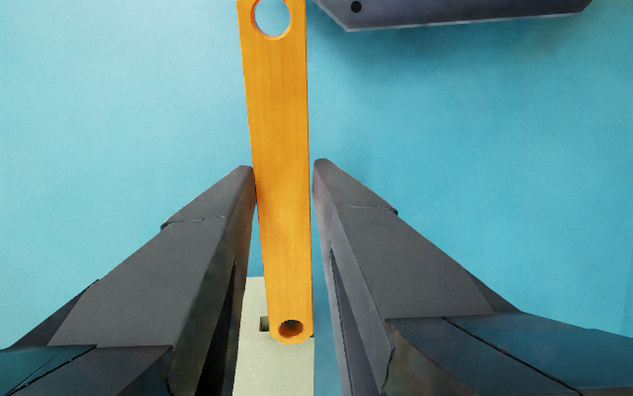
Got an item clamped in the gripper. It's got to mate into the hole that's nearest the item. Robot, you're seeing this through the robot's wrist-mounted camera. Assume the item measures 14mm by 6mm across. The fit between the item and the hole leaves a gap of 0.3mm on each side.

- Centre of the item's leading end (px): (292, 337)
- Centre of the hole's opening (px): (280, 323)
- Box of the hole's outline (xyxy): [258, 314, 301, 331]
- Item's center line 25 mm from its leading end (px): (288, 279)
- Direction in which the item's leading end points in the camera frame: [0.01, 0.88, 0.48]
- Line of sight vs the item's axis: 41°
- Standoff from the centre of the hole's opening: 0.21 cm
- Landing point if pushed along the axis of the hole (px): (292, 341)

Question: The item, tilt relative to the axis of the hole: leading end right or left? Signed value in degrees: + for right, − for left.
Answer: 1

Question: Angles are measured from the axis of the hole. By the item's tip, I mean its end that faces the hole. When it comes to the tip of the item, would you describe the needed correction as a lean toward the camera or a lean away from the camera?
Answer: Away

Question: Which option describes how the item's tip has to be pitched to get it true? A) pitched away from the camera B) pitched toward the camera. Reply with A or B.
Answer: A

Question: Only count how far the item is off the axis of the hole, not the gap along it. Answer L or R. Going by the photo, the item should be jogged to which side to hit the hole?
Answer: L

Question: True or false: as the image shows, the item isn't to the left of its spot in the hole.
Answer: True

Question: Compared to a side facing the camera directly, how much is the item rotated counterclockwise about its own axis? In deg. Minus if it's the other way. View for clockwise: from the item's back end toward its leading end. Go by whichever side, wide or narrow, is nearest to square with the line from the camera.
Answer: -3

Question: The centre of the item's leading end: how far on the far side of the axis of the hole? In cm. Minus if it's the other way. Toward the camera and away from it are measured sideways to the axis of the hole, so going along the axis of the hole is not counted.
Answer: -0.78

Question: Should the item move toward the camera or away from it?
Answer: away
